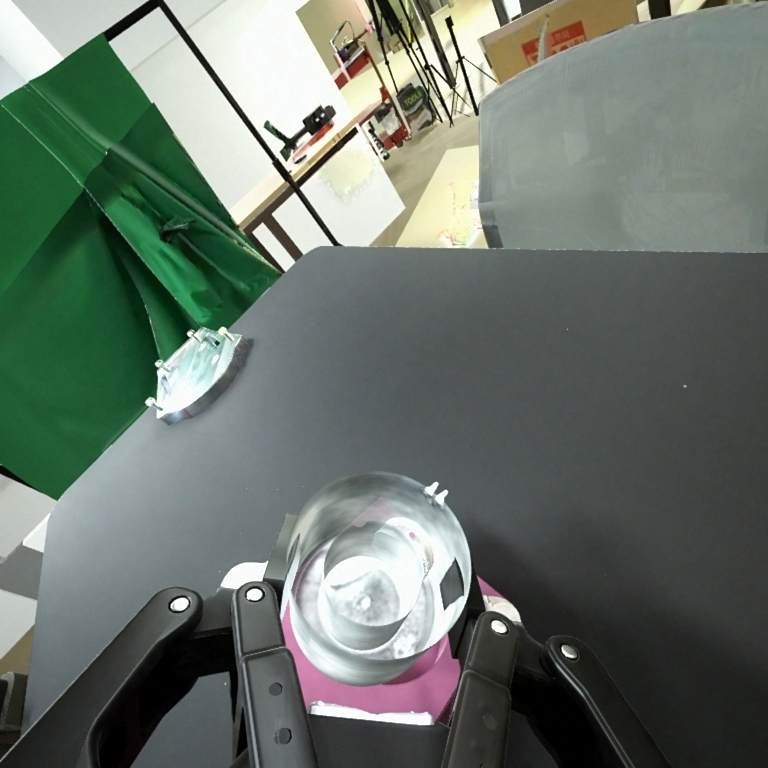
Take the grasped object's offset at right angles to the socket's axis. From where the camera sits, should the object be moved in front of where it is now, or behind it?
behind
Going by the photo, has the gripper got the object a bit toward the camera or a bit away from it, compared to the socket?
A bit toward the camera, 11 mm.
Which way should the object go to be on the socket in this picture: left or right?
right
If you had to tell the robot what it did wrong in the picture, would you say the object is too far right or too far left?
I'd say it's too far left.
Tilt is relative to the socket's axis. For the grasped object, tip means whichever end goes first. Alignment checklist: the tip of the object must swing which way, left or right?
right
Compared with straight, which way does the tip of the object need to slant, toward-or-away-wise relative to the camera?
Toward the camera
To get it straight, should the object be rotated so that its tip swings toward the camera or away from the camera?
Toward the camera
